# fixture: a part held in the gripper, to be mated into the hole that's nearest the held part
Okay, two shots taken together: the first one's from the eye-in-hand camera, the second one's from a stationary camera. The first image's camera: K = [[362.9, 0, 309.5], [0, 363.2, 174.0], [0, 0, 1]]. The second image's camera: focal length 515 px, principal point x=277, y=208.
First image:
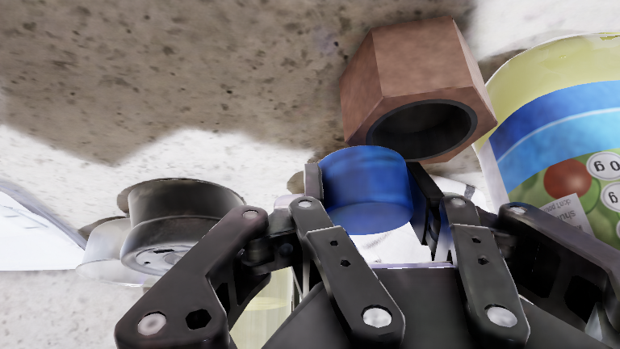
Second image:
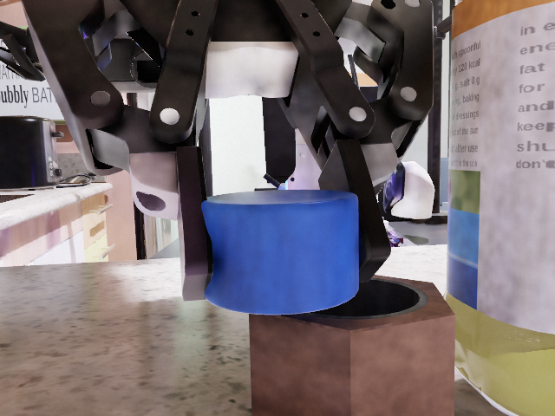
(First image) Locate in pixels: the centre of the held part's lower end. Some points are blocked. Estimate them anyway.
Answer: x=359, y=168
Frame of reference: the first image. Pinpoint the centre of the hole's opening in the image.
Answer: x=419, y=134
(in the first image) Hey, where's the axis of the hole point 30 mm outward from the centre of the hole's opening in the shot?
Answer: x=433, y=195
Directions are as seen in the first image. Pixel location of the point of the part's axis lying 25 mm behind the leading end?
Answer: x=364, y=218
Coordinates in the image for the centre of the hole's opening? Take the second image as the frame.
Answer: x=348, y=294
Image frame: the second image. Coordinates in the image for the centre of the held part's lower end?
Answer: x=280, y=291
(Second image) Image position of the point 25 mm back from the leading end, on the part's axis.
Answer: x=277, y=200
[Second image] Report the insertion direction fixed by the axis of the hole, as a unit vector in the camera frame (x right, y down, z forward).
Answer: [0.02, 0.99, 0.11]
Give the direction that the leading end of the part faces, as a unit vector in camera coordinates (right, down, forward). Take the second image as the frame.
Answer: [0.03, 0.99, 0.12]
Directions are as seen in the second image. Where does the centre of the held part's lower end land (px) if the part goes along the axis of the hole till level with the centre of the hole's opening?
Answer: x=281, y=317
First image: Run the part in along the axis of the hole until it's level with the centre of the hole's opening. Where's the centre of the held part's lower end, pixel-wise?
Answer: x=358, y=154
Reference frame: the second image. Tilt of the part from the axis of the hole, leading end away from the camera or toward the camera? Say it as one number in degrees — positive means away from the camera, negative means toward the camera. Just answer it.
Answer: +1
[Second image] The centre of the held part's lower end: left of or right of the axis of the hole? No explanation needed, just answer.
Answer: left
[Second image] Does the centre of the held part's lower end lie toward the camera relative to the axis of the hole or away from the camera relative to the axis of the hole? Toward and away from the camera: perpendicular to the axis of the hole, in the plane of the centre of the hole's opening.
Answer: toward
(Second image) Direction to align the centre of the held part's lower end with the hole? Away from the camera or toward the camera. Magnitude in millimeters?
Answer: away, 23 mm
